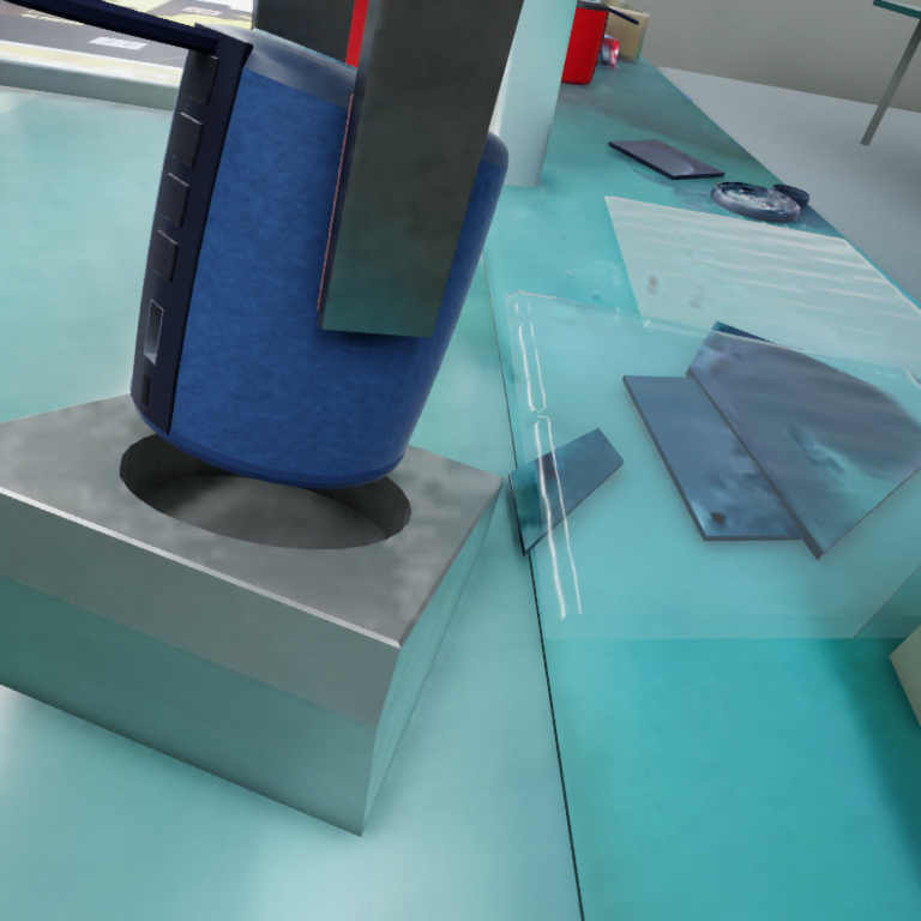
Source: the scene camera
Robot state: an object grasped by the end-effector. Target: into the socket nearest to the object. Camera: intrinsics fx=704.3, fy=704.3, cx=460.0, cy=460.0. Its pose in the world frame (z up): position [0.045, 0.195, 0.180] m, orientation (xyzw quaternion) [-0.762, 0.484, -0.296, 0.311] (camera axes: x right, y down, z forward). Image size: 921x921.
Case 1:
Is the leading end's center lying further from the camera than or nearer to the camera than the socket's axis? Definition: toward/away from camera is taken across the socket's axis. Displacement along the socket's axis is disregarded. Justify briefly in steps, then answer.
Leading end at [275, 417], socket at [274, 479]
Gap along the axis ≈ 14.0 mm
Pushed straight in, it lands at [265, 463]
Its miss has a component of 14.6 px further from the camera
Scale that way ≈ 1.35 px/mm
Offset = 14.6 / 1.35 = 10.8 mm
Answer: further
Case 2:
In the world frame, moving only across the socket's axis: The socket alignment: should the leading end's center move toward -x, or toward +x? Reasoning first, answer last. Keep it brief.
Move to the right ≈ 3.2 mm, along [0.42, -0.89, -0.17]
Move further from the camera ≈ -10.8 mm, along [0.83, 0.45, -0.34]
x: 3.2 × 0.42 + -10.8 × 0.83 = -7.6 mm
Answer: -x
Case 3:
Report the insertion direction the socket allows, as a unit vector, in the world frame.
[-0.38, 0.00, -0.93]
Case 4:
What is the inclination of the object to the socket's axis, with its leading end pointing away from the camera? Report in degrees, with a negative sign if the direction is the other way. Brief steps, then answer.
If it were straight, the object would be seen about 72° from end-on
It's seen about 65° from end-on
Its rear end leans 72 - 65 = 7° nearer to the camera, so its leading end points further from the camera
Answer: 7
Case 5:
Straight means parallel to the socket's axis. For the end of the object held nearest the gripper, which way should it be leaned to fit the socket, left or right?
left
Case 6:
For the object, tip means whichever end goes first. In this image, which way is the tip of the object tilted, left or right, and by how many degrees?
Left, 3 degrees
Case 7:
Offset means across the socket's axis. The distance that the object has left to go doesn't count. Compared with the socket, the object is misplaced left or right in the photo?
Left
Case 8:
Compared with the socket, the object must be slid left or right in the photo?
Right
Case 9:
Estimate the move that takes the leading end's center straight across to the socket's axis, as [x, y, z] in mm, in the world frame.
[-7.6, -7.7, 3.1]
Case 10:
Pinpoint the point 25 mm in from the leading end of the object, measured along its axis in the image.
[297, 334]
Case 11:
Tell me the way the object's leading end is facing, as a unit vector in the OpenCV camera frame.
[-0.34, 0.85, 0.40]
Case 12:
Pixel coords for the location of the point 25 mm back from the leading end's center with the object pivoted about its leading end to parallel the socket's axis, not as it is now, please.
[293, 330]
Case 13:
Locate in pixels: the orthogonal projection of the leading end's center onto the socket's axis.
[284, 432]
